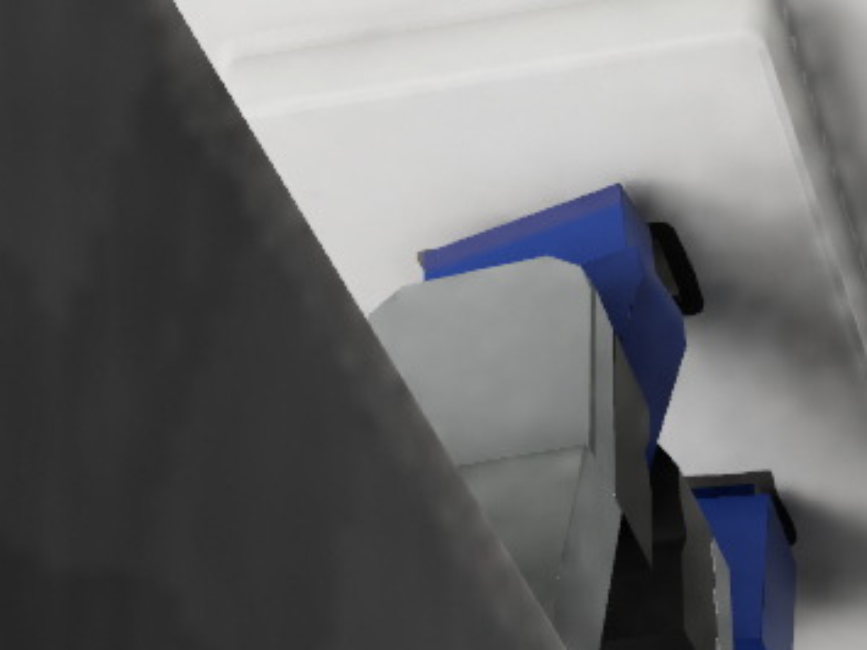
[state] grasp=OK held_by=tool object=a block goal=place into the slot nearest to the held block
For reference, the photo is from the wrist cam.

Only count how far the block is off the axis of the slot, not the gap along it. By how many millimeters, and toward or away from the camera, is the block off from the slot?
8.0 mm toward the camera.
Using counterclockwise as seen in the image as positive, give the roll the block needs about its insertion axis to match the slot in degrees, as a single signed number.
-7.0
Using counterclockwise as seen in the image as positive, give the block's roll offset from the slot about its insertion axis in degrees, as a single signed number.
7.0
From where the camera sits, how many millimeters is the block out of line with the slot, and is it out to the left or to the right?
2.9 mm, to the left
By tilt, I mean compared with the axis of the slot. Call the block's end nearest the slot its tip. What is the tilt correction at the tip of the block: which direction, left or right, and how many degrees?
Right, 10.7°
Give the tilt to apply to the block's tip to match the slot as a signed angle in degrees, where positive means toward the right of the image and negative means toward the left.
+10.7°
